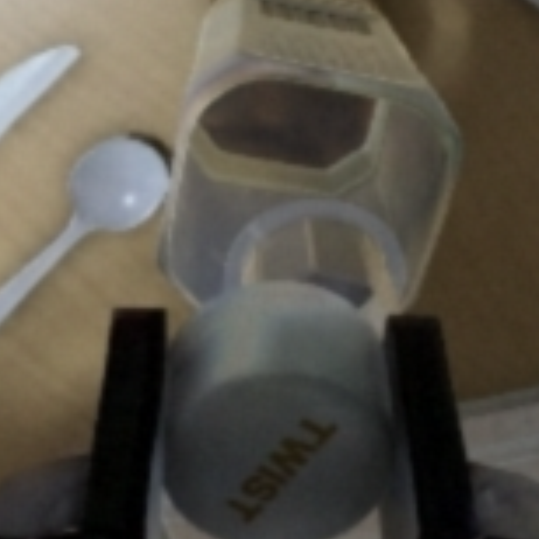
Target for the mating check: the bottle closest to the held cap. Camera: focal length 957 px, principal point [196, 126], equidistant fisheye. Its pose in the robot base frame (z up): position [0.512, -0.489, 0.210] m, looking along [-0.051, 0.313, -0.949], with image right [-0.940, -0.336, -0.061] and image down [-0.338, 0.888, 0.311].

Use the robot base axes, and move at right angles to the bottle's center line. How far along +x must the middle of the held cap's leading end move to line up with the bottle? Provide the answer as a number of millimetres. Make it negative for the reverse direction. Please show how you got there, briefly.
Move right ≈ 7.3 mm, along [-0.90, -0.43, 0.00]
Move farther from the camera ≈ 3.3 mm, along [-0.43, 0.90, 0.00]
x: 7.3 × -0.9 + 3.3 × -0.43 = -8.0 mm
Answer: -8.0
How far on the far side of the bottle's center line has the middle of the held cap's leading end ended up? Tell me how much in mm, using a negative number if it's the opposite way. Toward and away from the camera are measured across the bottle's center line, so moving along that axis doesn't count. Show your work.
Leading end at [274, 377], bottle at [320, 340]
Gap along the axis ≈ 15.0 mm
Pushed straight on, it lands at [273, 325]
Its miss has a component of 17.9 px closer to the camera
Scale that way ≈ 5.45 px/mm
Offset = 17.9 / 5.45 = 3.3 mm
Answer: -3.3
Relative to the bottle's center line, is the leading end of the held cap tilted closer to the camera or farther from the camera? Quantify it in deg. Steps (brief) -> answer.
Leading end at [274, 377]
20 mm back along its center line: [275, 463]
If it were straight, that would be at [276, 464]
The difference has a component of 1.2 px closer to the camera
At about 6.19 px/mm, that's 1.2 / 6.19 = 0.2 mm
Its tail end leans asin(0.2 / 20) = 1° that way, so its leading end points farther from the camera
Answer: 1 degree farther
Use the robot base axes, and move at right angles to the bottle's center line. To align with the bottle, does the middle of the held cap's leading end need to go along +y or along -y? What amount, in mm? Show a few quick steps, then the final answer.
Move right ≈ 7.3 mm, along [-0.90, -0.43, 0.00]
Move farther from the camera ≈ 3.3 mm, along [-0.43, 0.90, 0.00]
y: 7.3 × -0.43 + 3.3 × 0.9 = -0.2 mm
Answer: 0.2 mm -y
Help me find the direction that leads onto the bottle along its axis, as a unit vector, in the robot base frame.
[0.00, 0.00, -1.00]
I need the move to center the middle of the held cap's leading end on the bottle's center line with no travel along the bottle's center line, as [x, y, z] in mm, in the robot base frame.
[-8.0, -0.2, 0.0]
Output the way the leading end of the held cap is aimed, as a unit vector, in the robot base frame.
[0.00, 0.01, -1.00]
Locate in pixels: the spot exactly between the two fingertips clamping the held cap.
[272, 361]
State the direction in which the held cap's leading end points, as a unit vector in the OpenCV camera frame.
[0.06, -0.30, 0.95]
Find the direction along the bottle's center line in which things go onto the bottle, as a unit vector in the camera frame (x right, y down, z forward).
[0.06, -0.31, 0.95]
